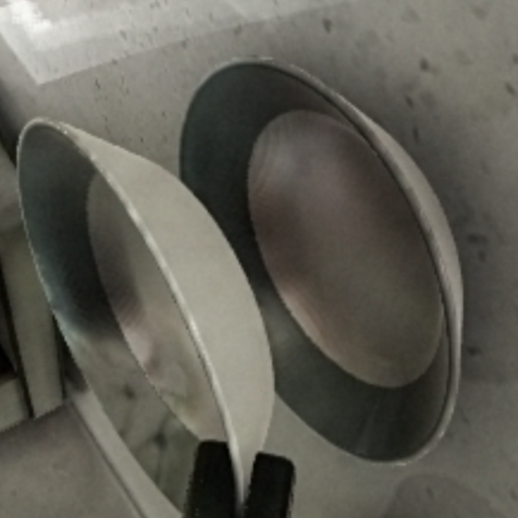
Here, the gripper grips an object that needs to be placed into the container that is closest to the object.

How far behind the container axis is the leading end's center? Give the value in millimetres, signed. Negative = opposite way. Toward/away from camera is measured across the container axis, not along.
7.5
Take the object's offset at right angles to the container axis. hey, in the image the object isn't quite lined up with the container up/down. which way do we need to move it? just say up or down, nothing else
down
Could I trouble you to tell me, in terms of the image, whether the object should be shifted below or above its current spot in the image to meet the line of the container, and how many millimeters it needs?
Below, 4.0 mm
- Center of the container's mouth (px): (293, 272)
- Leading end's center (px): (196, 296)
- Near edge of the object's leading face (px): (251, 268)
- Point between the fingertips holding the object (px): (240, 468)
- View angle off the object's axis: 69°
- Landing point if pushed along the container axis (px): (270, 262)
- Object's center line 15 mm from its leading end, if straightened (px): (132, 327)
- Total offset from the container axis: 8.5 mm
